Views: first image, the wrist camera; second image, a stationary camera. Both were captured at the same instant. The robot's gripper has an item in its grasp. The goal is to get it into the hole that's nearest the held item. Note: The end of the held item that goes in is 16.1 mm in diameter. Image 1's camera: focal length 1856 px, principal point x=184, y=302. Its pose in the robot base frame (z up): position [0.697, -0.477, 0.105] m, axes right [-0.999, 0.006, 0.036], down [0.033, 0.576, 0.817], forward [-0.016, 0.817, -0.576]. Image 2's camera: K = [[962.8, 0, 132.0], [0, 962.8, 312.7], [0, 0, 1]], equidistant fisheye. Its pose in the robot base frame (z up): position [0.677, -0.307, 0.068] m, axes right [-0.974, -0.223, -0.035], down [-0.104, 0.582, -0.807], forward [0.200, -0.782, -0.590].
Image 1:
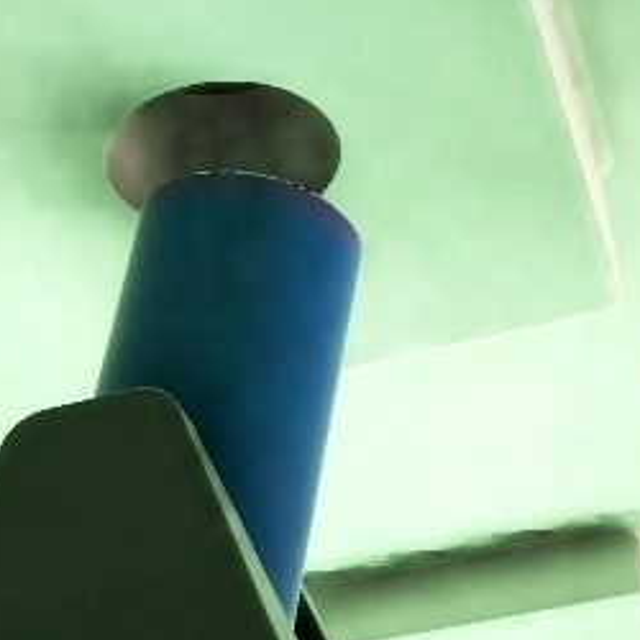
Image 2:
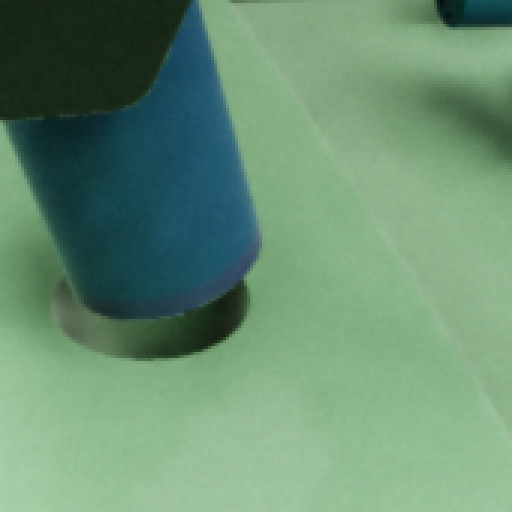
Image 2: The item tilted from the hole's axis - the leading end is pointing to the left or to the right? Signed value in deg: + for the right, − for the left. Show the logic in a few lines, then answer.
Leading end at x=166, y=259
10 mm back along its center line: x=132, y=156
If it were straight, that would be at x=164, y=149
The difference has a component of 32.5 px to the left
At about 13.24 px/mm, that's 32.5 / 13.24 = 2.5 mm
Its rear end leans asin(2.5 / 10) = 14° that way, so its leading end points to the right
Final answer: 14

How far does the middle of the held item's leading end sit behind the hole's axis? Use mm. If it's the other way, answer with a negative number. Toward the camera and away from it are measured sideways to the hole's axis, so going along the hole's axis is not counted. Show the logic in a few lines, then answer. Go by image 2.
Image 2: leading end at x=166, y=259, hole at x=150, y=297
Image 1: leading end at x=251, y=232, hole at x=222, y=161
Let g be the gap along the axis, d the offset away from image 2's camera, and s the offset to the right in image 2
s ≈ 1.4 mm
In image 2 it looks 3.0 mm out along the axis: 0.82 g + 0.58 d - 0.01 s = 3.0
In image 1 it looks 5.2 mm out along the axis: 0.77 g - 0.63 d - 0.11 s = 5.2
Solving: g = 5.2 mm, d = -2.1 mm
Final answer: -2.1

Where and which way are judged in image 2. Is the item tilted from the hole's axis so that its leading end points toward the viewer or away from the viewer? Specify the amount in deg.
2 deg away
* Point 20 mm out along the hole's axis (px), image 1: x=237, y=395
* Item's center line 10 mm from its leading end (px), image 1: x=225, y=353
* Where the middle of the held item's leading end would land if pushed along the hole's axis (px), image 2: x=167, y=311
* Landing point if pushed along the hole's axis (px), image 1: x=247, y=175
